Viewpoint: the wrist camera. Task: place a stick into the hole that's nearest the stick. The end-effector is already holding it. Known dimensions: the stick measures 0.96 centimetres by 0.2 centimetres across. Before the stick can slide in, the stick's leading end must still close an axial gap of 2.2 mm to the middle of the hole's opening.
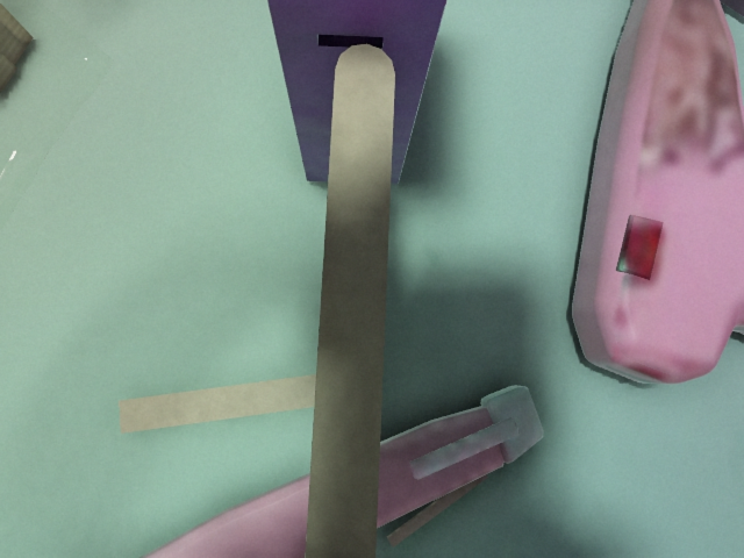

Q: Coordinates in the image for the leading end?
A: (366, 47)

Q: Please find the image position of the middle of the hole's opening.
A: (350, 41)

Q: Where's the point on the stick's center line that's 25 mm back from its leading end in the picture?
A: (358, 194)

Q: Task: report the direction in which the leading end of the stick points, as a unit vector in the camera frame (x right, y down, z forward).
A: [0.04, -0.98, 0.18]

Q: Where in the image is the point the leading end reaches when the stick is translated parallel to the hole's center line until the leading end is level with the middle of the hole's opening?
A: (366, 35)

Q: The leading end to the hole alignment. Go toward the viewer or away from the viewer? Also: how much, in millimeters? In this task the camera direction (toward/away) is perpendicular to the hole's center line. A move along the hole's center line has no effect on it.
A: 2.0 mm away

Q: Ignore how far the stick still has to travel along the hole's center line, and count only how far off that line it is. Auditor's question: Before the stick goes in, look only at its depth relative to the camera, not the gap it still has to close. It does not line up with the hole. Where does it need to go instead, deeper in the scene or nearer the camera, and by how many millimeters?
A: Deeper in the scene, 2.0 mm

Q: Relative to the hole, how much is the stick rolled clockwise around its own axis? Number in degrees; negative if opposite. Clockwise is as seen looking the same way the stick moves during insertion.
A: +5

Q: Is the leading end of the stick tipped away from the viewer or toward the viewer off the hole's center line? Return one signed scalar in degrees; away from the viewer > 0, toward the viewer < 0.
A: +1

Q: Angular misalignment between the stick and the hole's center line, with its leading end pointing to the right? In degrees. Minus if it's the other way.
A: +1
